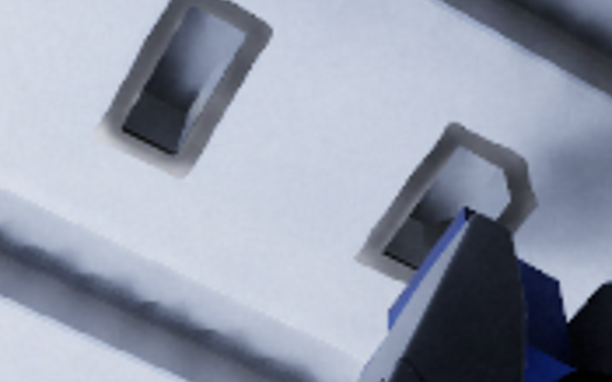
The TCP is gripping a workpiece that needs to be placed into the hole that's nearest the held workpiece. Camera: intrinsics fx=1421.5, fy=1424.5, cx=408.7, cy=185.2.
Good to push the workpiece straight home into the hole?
Not yet. Tilt the workpiece's rear end 3° away from the viewer, pivoting on its leading end. Shift the workpiece 2 mm away from the viewer. Then slide it straight in.

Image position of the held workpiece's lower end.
(454, 275)

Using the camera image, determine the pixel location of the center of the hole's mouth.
(453, 218)

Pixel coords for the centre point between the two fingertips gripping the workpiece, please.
(514, 282)

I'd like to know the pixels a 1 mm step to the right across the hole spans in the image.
8.1

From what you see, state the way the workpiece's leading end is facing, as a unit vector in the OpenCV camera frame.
[-0.01, -0.48, 0.88]

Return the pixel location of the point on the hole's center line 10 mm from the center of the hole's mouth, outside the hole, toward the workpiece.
(454, 265)

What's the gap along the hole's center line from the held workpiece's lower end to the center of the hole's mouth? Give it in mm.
15 mm

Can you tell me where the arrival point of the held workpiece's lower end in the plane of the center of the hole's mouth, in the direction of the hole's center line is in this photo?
(452, 205)
